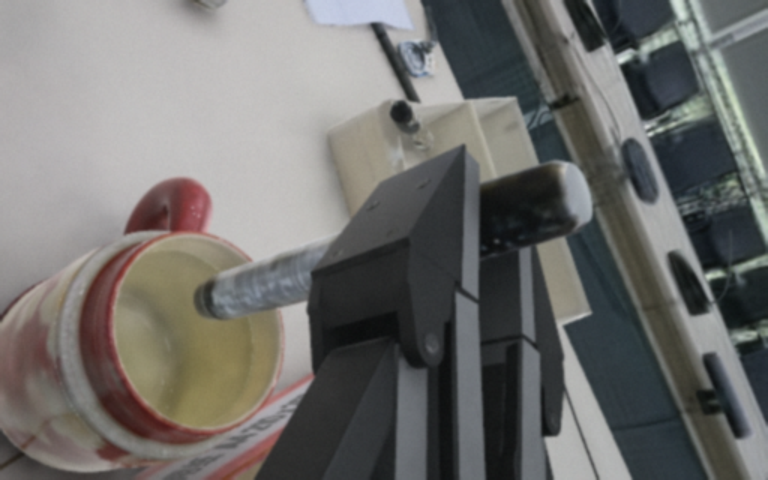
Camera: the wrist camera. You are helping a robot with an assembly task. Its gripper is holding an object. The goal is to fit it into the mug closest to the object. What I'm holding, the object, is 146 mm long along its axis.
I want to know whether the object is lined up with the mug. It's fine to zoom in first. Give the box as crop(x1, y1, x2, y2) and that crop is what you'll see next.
crop(0, 10, 470, 480)
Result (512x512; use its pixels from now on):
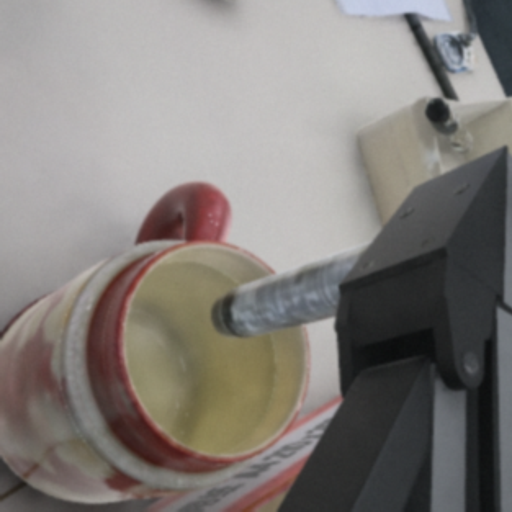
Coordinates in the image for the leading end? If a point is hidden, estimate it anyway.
(228, 316)
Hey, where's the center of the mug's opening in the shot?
(228, 345)
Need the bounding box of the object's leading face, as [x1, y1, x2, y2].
[208, 295, 247, 338]
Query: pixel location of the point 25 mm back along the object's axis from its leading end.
(270, 304)
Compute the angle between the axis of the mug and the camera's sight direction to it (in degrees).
37°
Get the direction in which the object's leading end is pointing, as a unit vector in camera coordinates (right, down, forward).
[-0.74, 0.23, 0.63]
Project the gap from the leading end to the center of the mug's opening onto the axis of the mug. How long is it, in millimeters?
4.2 mm
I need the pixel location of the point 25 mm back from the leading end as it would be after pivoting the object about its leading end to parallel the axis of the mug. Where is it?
(275, 297)
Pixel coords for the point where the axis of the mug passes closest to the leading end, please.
(235, 342)
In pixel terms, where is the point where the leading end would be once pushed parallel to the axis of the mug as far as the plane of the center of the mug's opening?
(221, 319)
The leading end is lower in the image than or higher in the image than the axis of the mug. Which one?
Higher
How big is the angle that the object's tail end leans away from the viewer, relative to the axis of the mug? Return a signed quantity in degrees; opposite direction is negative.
-6
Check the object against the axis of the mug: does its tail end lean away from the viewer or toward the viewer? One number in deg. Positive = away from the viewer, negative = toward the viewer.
-6
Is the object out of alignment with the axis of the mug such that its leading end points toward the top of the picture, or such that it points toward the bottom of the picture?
Up
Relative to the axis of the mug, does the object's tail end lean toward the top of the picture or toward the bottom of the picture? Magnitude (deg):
Down, 4°
